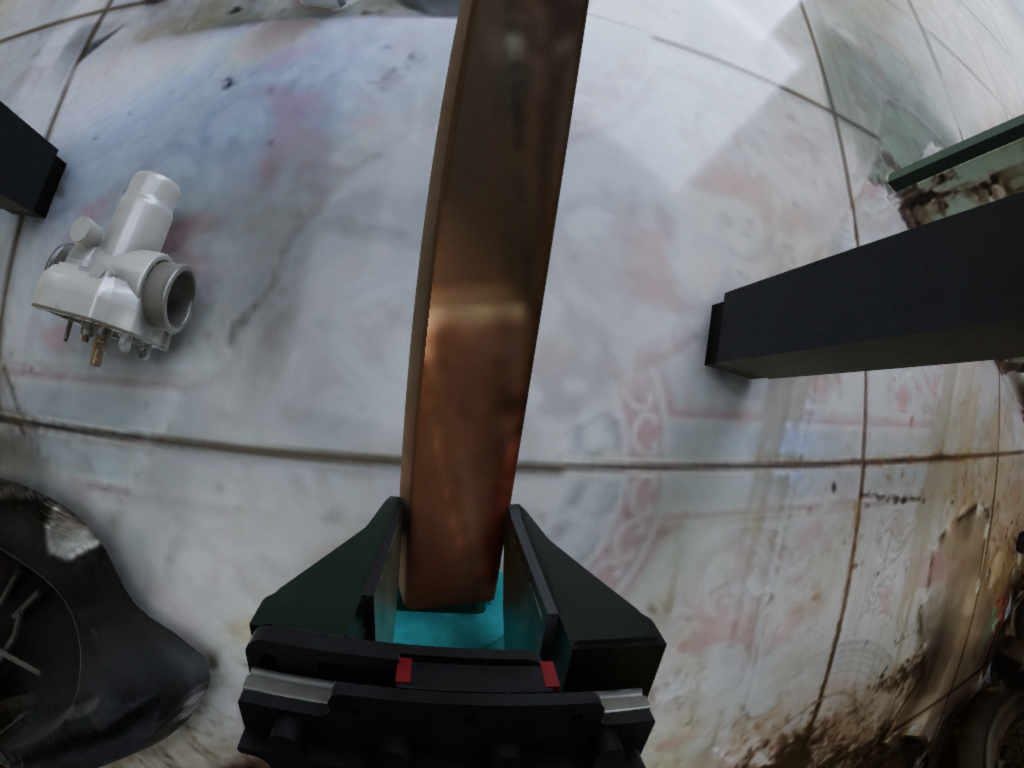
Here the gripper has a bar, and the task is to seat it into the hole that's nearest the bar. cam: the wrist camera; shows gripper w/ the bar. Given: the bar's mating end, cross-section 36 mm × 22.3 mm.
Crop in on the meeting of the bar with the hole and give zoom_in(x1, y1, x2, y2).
zoom_in(200, 220, 650, 670)
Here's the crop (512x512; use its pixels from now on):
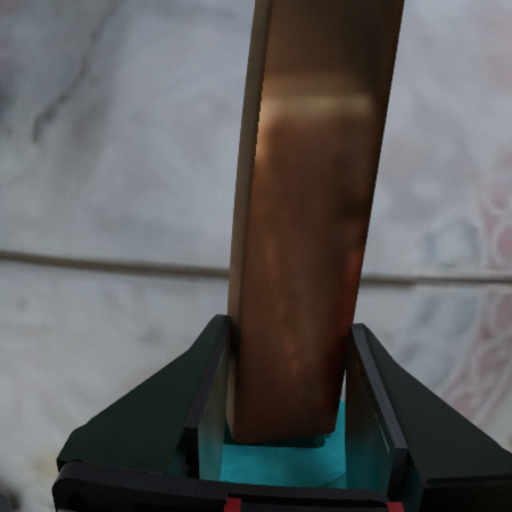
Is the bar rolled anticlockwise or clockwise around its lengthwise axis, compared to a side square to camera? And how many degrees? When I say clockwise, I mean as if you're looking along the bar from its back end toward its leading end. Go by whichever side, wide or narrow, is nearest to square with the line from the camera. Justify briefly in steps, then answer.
Across its leading end, its midline runs from [227, 422] to [327, 412]
Square to the camera, that would run from [227, 411] to [330, 422]
So it's rolled about 18° anticlockwise
So: 18° anticlockwise
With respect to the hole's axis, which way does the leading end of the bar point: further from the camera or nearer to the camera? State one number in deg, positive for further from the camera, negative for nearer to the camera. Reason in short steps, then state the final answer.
If it were straight, the bar would be seen about 50° from end-on
It's seen about 49° from end-on
Its back end leans 50 - 49 = 1° nearer to the camera, so its leading end points further from the camera
So: 1
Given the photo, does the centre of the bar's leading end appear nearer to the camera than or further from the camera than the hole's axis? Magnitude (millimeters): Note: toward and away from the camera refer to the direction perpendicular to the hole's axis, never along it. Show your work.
Leading end at [278, 417], hole at [270, 424]
Gap along the axis ≈ 3.2 mm
Pushed straight in, it lands at [278, 424]
Its miss has a component of 1.1 px further from the camera
Scale that way ≈ 1.81 px/mm
Offset = 1.1 / 1.81 = 0.6 mm
So: 0.6 mm further
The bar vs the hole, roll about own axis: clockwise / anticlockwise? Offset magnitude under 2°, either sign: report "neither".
anticlockwise
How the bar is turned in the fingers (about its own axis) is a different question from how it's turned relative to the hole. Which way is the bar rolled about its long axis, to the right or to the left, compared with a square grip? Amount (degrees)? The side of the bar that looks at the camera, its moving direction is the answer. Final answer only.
15° right
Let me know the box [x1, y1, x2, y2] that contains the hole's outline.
[216, 401, 326, 448]
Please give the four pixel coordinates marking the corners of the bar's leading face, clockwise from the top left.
[222, 401], [318, 393], [338, 432], [233, 444]
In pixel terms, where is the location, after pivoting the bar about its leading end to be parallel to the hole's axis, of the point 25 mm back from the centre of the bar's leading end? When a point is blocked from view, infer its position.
[284, 359]
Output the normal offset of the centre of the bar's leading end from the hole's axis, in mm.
2.8
